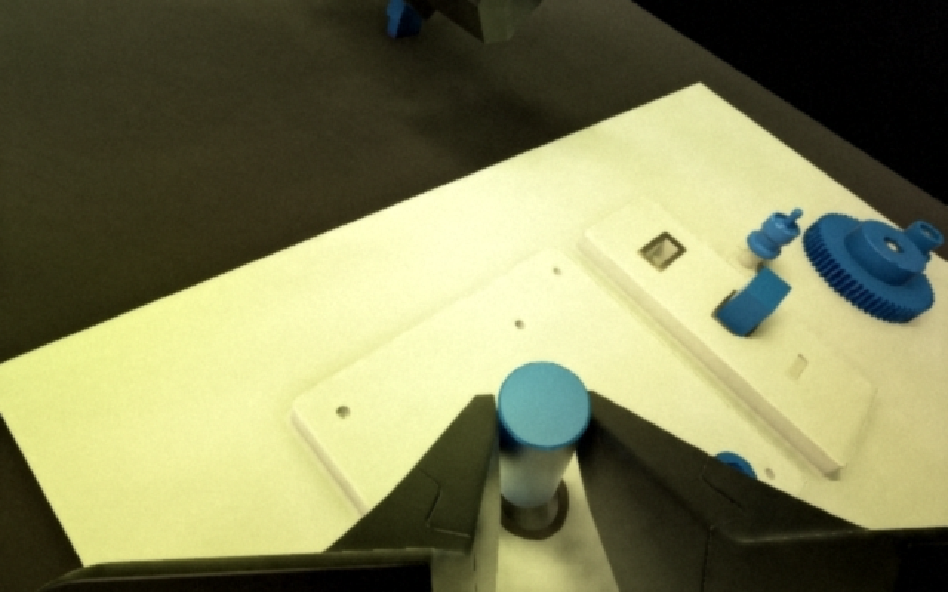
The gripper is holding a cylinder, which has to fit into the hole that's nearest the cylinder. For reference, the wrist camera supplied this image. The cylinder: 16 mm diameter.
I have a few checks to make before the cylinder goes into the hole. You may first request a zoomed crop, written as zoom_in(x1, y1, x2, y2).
zoom_in(460, 300, 730, 570)
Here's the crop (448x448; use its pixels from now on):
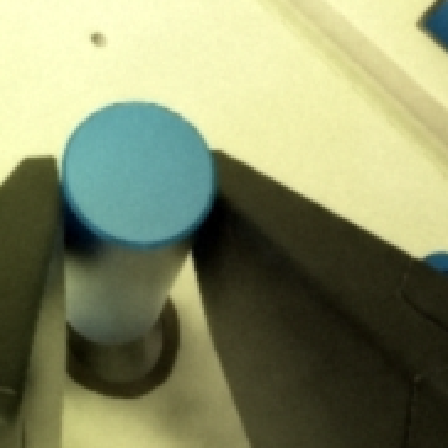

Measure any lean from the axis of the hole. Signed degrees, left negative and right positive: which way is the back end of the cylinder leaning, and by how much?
-18°

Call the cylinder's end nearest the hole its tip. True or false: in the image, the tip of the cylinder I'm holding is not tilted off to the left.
True

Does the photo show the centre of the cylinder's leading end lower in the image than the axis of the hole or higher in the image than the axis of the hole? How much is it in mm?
3.6 mm higher

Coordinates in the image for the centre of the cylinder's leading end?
(109, 289)

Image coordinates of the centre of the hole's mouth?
(113, 322)

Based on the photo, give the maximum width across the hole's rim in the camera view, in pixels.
121

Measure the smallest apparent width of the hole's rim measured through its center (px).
100

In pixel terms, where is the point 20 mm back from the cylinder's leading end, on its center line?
(119, 251)

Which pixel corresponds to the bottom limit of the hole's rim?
(117, 382)

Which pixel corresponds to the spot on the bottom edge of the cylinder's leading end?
(113, 346)

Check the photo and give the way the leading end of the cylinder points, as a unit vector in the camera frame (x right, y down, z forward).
[0.02, 0.54, 0.84]

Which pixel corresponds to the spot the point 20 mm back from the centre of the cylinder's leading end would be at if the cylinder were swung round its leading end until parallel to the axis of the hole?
(165, 238)

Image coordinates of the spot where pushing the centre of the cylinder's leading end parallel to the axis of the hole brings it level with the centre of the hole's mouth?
(101, 297)
